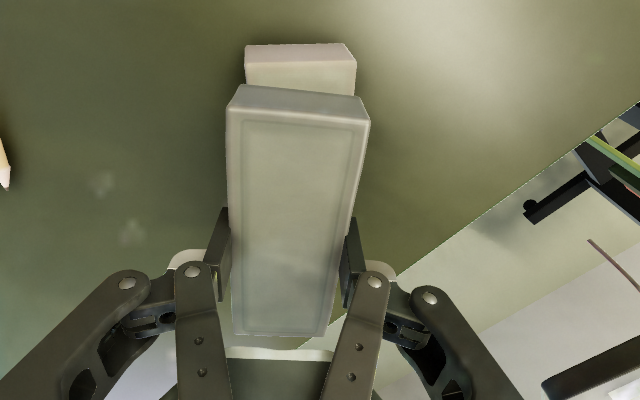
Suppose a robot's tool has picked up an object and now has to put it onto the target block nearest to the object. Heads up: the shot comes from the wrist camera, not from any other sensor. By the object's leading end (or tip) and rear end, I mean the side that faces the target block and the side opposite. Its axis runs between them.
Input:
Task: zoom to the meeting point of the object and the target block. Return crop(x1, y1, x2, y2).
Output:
crop(170, 0, 540, 370)
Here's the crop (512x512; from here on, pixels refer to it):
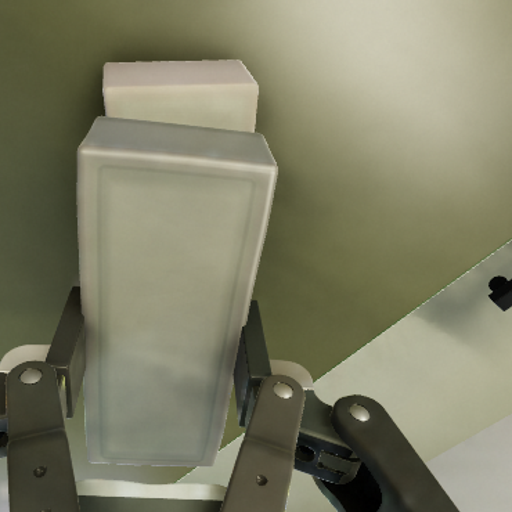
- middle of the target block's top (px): (184,247)
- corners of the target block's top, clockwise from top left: (103,88), (261,85), (234,345), (133,356)
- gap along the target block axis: 19.2 mm
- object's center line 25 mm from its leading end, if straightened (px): (173,344)
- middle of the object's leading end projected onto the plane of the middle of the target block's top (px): (161,262)

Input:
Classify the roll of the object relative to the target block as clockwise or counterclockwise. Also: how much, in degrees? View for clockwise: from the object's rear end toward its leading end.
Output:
clockwise, 6°

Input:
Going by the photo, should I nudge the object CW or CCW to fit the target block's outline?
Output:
Nudge it 6° CCW.

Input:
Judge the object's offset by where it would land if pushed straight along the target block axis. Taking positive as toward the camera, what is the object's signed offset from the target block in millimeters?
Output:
-5.3 mm

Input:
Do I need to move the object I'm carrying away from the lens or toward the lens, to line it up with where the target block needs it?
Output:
I need to move it toward the lens.

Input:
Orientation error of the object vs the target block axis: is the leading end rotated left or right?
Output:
right

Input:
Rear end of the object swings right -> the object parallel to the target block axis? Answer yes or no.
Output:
yes

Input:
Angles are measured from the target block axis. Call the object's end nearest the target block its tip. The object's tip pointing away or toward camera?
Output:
away

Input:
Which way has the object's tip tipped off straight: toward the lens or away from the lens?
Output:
Away from the lens, by 7°.

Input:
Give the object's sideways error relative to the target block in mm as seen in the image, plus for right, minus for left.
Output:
-10.1 mm

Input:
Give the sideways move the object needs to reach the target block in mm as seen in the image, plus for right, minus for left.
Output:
+10.1 mm
